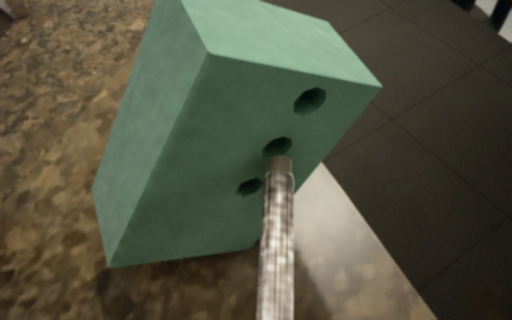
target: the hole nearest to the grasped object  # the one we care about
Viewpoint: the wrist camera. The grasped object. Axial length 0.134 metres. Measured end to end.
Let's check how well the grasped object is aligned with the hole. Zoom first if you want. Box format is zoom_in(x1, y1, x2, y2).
zoom_in(210, 110, 370, 270)
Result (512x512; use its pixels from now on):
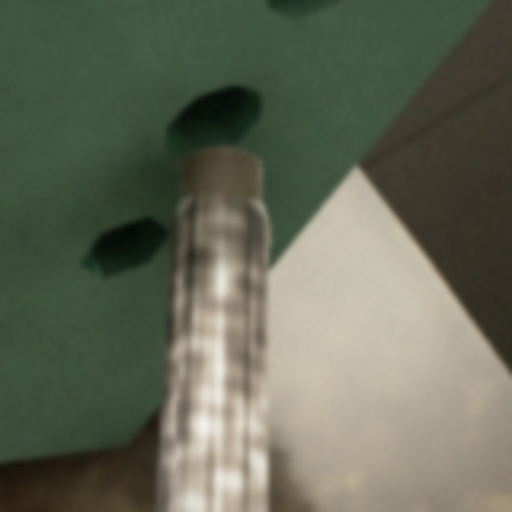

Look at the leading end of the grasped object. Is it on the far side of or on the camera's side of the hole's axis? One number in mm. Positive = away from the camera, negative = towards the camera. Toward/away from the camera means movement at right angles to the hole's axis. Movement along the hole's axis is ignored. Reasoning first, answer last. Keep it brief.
Leading end at (221, 154), hole at (214, 123)
Gap along the axis ≈ 2.9 mm
Pushed straight in, it lands at (210, 134)
Its miss has a component of 7.9 px away from the camera
Scale that way ≈ 5.12 px/mm
Offset = 7.9 / 5.12 = 1.5 mm
Answer: 1.5

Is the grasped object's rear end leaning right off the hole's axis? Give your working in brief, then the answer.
Leading end at (221, 154)
30 mm back along its center line: (213, 441)
If it were straight, that would be at (355, 394)
The difference has a component of 149.5 px left
At about 10.49 px/mm, that's 149.5 / 10.49 = 14.3 mm
Its rear end leans asin(14.3 / 30) = 28° that way, so its leading end points right
Answer: no

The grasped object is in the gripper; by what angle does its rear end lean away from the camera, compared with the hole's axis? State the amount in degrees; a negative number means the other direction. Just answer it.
7

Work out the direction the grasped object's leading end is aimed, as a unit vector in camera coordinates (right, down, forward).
[0.05, -0.93, 0.36]

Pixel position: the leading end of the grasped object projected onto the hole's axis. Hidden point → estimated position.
(225, 143)
